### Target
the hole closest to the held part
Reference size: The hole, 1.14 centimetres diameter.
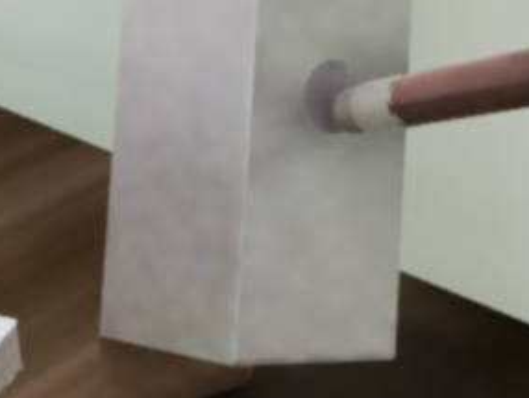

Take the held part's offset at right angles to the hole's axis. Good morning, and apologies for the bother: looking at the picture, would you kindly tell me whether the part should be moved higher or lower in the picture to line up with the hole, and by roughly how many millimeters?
Higher, by 2.4 mm

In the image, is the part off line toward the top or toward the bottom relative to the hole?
Toward the bottom

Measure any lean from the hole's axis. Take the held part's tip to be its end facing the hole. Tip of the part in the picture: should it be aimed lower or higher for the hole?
higher

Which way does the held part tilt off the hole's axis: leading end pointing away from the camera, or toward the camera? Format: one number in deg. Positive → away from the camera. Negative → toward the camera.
0

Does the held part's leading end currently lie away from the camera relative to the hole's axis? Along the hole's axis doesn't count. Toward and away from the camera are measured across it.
no

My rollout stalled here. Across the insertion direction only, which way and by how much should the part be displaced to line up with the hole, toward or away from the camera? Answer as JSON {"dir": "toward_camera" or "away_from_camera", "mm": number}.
{"dir": "away_from_camera", "mm": 1.2}
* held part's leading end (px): [348, 111]
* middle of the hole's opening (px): [335, 96]
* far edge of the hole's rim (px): [365, 95]
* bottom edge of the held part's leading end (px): [350, 134]
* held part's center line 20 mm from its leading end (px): [429, 96]
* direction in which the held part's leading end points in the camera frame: [-0.61, 0.14, 0.78]
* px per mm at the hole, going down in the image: 6.5
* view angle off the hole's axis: 35°
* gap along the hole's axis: 5.1 mm
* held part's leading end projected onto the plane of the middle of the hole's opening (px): [329, 112]
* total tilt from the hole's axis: 5°
